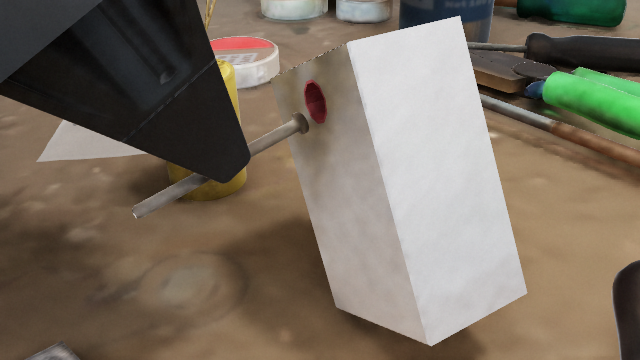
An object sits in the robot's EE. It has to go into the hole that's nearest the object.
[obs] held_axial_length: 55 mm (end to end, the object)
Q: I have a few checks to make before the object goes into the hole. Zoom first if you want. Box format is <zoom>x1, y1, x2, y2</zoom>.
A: <zoom>210, 50, 330, 170</zoom>
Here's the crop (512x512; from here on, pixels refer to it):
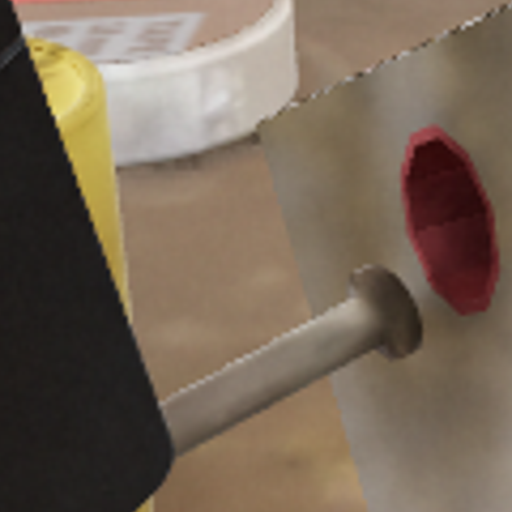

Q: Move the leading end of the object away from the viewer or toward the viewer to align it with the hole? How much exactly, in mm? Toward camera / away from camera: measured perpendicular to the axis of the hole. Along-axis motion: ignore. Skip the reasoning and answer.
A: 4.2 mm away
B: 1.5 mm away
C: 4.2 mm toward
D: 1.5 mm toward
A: C

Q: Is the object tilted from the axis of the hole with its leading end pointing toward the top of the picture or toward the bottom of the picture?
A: Up

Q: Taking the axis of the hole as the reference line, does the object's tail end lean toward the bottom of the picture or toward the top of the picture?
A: Down

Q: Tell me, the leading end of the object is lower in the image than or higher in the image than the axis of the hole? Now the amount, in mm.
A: Lower, 4.4 mm

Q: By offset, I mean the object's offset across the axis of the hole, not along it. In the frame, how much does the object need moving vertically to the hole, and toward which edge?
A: 4.4 mm, toward the top edge

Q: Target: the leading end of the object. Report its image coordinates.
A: [403, 302]

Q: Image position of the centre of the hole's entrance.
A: [448, 221]

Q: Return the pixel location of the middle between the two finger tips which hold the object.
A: [70, 503]

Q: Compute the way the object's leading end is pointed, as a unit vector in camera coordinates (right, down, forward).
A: [0.79, -0.48, 0.39]

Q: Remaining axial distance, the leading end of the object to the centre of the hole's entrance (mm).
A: 3.0 mm

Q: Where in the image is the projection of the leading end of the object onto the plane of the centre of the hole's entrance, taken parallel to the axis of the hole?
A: [439, 291]
